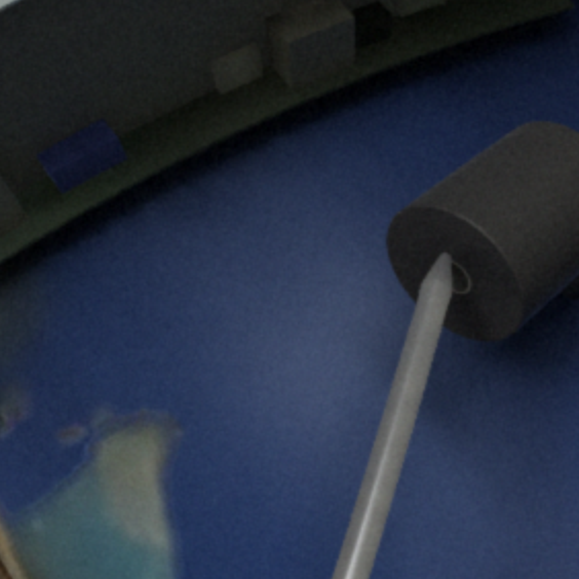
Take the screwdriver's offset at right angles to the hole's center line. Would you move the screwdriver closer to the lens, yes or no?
No
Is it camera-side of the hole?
Yes.
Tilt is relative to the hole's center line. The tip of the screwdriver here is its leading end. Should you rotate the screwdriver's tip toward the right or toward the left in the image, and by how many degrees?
Toward the right, 22°
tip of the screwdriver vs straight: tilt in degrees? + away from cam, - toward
+10°
